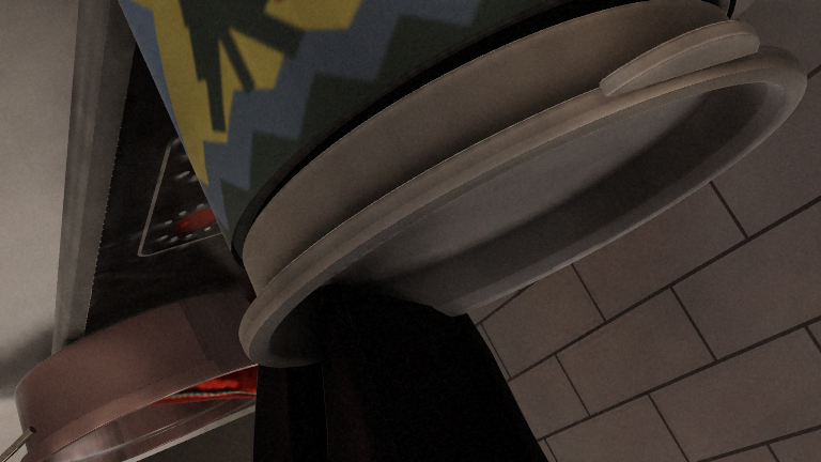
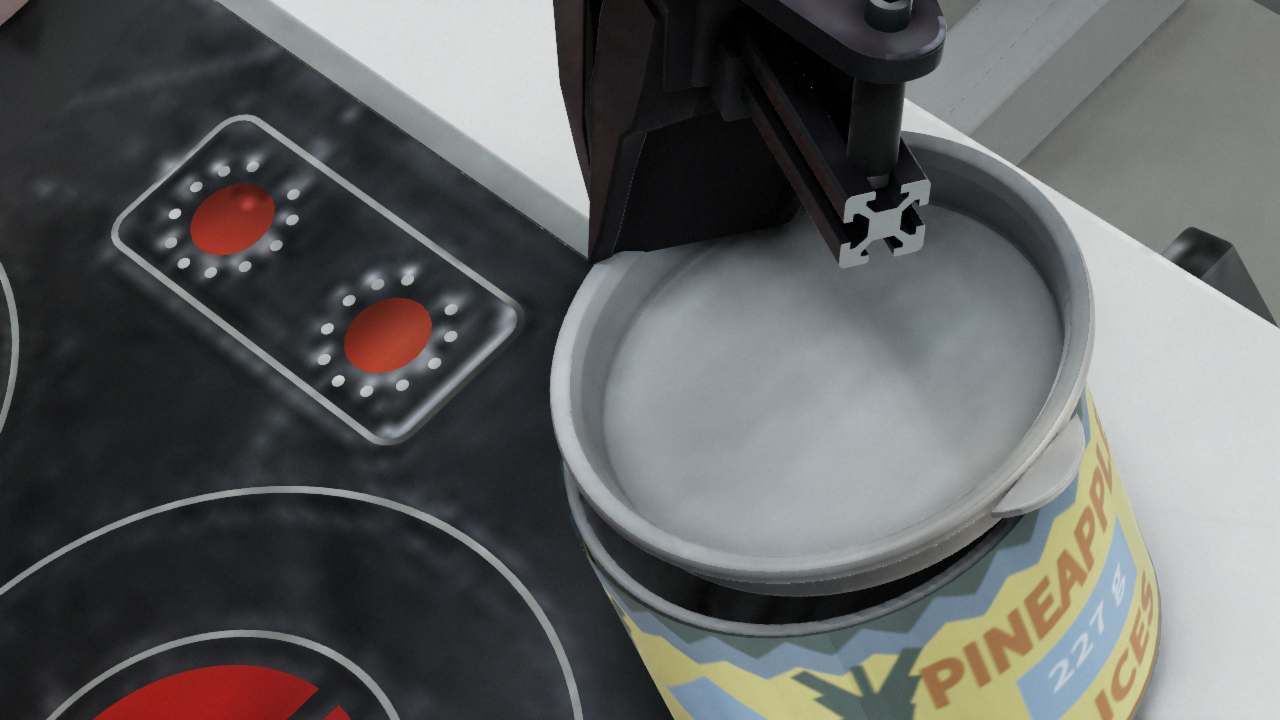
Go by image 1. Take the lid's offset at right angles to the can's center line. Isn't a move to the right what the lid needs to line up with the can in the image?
Yes
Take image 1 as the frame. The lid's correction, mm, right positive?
1 mm
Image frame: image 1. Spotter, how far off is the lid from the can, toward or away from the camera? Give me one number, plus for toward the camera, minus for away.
+3 mm
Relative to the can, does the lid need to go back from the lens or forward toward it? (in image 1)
Back from the lens, 3 mm.
